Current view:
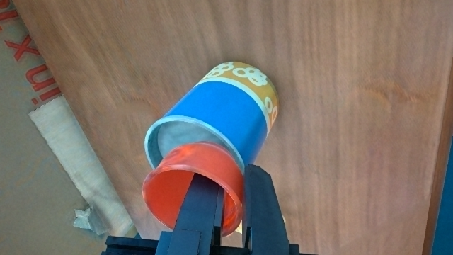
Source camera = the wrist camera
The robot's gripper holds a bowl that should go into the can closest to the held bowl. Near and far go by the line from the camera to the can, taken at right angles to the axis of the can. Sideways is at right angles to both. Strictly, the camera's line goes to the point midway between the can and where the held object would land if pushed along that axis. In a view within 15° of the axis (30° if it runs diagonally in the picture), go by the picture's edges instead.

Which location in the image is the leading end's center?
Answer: (210, 161)

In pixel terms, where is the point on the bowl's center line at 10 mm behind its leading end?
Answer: (204, 173)

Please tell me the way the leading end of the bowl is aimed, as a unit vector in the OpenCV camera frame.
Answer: [0.24, -0.55, 0.80]

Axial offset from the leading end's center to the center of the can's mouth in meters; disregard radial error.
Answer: 0.003 m

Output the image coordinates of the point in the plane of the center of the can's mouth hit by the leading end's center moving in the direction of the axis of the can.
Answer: (212, 157)

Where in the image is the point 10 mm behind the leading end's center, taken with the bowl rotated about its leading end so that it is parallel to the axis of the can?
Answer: (201, 173)

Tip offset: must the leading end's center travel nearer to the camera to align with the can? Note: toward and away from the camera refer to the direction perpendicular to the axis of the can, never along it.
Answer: no

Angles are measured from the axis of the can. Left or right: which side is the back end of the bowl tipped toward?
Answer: Right

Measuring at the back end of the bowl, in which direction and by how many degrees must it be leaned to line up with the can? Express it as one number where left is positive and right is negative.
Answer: +7°

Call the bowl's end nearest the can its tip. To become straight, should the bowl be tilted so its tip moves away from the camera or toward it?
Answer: It should be tilted so its tip moves toward the camera.

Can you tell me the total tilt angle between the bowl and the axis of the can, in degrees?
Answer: 9 deg
